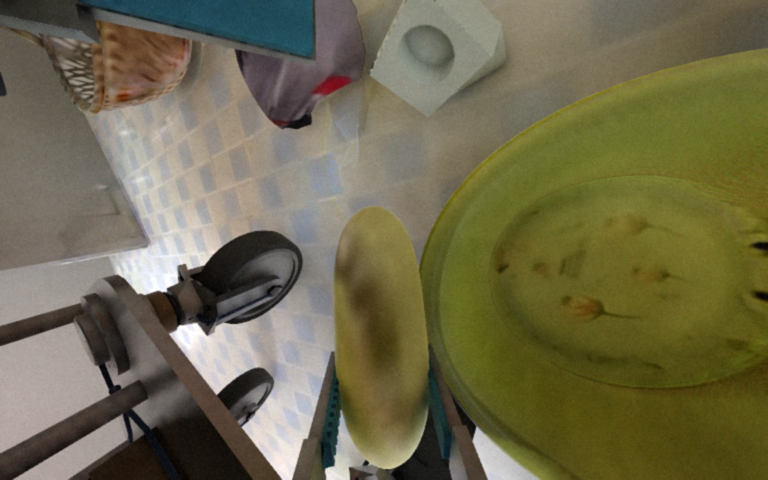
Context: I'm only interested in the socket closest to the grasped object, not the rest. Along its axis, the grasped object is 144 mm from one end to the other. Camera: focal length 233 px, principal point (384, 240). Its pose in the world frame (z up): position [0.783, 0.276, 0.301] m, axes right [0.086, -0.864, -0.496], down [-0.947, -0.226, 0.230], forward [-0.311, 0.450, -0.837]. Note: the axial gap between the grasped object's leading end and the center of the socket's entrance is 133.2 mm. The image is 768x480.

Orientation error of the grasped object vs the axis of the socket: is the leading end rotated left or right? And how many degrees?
Left, 22°

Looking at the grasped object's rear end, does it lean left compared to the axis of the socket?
No

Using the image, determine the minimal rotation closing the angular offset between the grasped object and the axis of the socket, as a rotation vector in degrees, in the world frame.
[-11, 11, -16]

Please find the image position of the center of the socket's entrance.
(425, 58)

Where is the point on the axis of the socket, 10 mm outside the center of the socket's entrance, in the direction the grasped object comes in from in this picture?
(421, 67)

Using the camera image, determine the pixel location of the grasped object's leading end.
(372, 207)

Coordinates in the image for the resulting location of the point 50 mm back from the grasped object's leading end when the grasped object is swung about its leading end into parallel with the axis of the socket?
(346, 280)

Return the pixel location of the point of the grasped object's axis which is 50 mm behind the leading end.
(377, 284)

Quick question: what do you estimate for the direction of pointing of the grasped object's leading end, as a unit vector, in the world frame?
[0.85, 0.38, -0.36]

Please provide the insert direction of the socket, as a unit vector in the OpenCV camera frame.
[0.30, -0.92, 0.23]

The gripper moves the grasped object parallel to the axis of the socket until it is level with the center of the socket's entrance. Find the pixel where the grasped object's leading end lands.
(424, 58)
